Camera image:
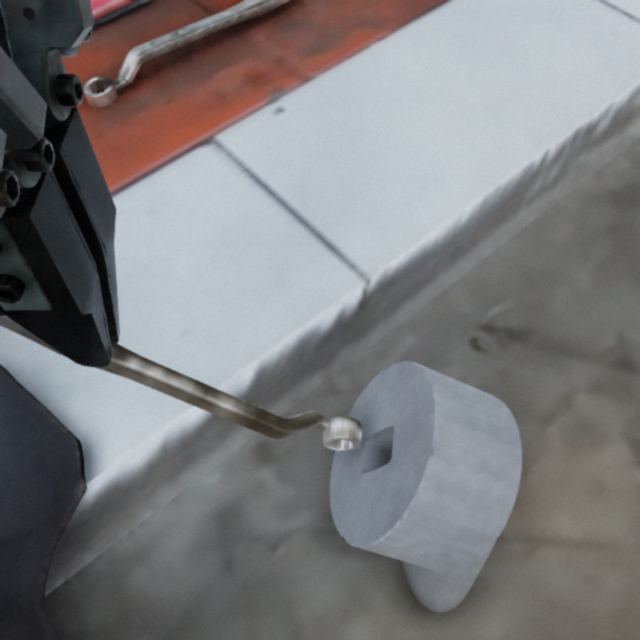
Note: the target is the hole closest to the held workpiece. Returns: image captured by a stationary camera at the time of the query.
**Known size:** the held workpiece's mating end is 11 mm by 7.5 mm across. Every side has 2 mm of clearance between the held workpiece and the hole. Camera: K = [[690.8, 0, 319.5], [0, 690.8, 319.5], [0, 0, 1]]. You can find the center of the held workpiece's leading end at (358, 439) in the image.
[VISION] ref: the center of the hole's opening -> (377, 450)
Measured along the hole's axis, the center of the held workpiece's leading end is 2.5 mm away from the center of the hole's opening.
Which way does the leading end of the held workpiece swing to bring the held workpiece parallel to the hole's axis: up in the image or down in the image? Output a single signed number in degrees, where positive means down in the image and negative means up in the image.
-2

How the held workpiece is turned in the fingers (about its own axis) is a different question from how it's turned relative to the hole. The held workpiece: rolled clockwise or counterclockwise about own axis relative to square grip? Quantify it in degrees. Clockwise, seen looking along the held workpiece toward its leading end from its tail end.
6 degrees clockwise

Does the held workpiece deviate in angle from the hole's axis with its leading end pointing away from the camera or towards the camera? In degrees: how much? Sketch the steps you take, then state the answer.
Leading end at (358, 439)
50 mm back along its center line: (205, 375)
If it were straight, that would be at (198, 381)
The difference has a component of 3.3 px towards the camera
At about 0.89 px/mm, that's 3.3 / 0.89 = 3.7 mm
Its tail end leans asin(3.7 / 50) = 4° that way, so its leading end points away from the camera
Final answer: 4 degrees away

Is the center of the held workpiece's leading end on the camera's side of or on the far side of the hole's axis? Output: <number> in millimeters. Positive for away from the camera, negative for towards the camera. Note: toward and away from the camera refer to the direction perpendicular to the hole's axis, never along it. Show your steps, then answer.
Leading end at (358, 439), hole at (377, 450)
Gap along the axis ≈ 2.5 mm
Pushed straight in, it lands at (365, 442)
Its miss has a component of 14.0 px away from the camera
Scale that way ≈ 1.67 px/mm
Offset = 14.0 / 1.67 = 8.4 mm
Final answer: +8.4
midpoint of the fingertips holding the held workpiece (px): (104, 358)
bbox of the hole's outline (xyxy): [361, 423, 394, 475]
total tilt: 5 degrees
